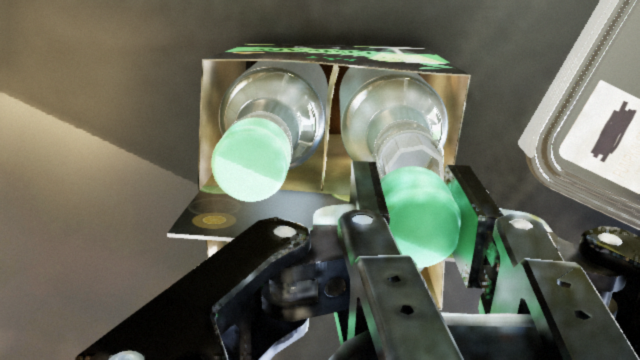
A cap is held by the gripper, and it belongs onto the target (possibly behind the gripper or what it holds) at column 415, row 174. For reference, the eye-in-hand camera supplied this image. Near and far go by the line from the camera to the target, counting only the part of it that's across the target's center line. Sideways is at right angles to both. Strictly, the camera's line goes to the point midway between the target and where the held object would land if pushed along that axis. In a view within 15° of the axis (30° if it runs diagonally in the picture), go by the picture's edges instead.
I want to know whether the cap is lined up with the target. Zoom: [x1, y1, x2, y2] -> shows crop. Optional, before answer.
[320, 120, 460, 260]
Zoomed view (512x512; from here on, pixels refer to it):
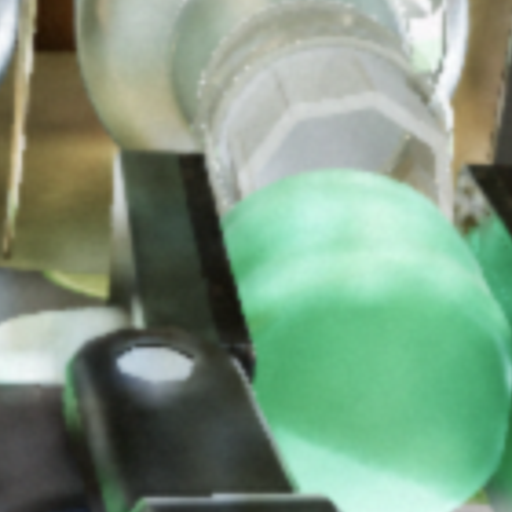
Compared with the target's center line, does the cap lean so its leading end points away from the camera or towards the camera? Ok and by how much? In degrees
towards, 6°
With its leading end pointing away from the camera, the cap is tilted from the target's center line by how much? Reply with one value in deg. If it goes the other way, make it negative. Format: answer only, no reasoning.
-6
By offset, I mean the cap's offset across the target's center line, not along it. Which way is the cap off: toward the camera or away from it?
Away from the camera, 3.5 mm.
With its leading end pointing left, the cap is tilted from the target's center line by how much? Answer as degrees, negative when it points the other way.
0
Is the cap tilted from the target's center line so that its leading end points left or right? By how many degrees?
0°
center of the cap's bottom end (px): (325, 302)
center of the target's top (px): (347, 197)
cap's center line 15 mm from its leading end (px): (357, 389)
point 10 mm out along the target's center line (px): (364, 234)
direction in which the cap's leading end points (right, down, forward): [-0.02, -0.42, 0.91]
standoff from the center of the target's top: 12.7 mm
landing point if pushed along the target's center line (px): (307, 252)
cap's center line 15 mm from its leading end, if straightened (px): (350, 372)
